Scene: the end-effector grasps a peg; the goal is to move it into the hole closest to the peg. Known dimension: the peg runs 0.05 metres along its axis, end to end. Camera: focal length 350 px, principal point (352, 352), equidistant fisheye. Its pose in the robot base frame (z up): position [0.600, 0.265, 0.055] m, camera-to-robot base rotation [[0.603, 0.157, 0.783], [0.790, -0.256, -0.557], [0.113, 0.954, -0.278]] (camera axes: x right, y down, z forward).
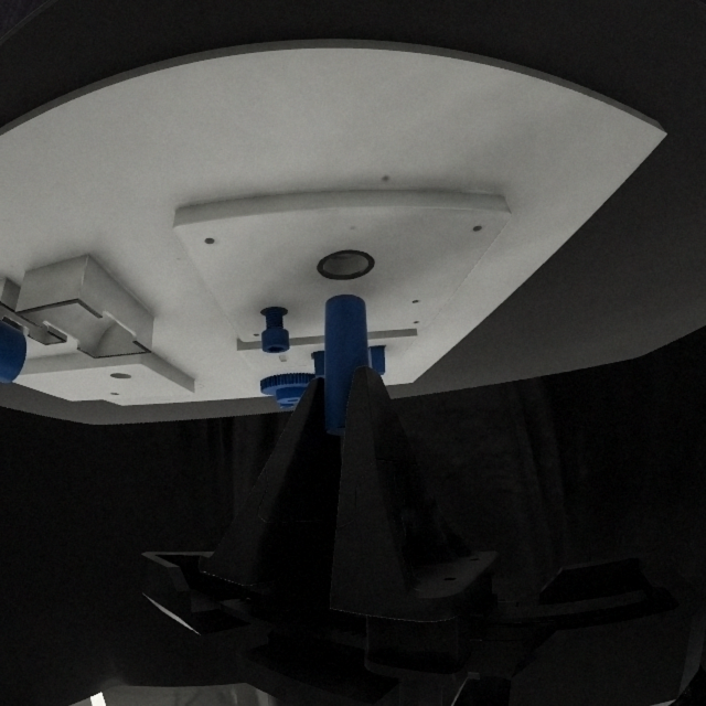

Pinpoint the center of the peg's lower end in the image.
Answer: (345, 304)

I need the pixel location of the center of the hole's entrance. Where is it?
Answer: (345, 266)

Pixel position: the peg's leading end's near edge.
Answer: (344, 293)

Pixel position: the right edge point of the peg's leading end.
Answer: (365, 303)

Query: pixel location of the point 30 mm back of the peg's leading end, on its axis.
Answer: (346, 376)

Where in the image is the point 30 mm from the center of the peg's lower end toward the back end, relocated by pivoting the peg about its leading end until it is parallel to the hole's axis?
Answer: (354, 379)

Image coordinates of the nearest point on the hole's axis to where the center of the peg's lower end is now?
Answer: (349, 292)

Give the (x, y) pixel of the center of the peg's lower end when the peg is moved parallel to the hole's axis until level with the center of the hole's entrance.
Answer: (342, 279)

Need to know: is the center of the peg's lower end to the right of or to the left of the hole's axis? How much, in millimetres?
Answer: left, 1.9 mm

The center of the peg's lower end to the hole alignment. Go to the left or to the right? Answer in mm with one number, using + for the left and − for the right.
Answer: -1.9

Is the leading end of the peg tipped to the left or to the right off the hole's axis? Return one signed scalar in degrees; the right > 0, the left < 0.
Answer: +4.8

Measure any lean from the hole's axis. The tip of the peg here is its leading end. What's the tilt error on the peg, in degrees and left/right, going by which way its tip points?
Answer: 4.8° right

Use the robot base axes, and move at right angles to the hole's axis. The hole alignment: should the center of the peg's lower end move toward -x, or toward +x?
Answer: -x

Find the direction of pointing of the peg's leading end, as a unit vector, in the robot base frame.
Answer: [0.16, -0.01, -0.99]

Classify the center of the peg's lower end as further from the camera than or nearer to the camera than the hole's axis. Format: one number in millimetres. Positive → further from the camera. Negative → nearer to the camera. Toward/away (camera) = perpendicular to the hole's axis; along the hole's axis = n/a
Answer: +10.3

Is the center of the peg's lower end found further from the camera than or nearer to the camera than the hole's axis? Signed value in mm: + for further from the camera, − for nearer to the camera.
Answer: +10.3

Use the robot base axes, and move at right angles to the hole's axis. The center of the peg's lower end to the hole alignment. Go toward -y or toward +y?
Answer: +y

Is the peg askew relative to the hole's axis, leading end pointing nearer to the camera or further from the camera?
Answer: further

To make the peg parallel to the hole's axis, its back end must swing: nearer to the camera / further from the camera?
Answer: further

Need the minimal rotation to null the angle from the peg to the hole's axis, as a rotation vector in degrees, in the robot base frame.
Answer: [0, 9, 0]
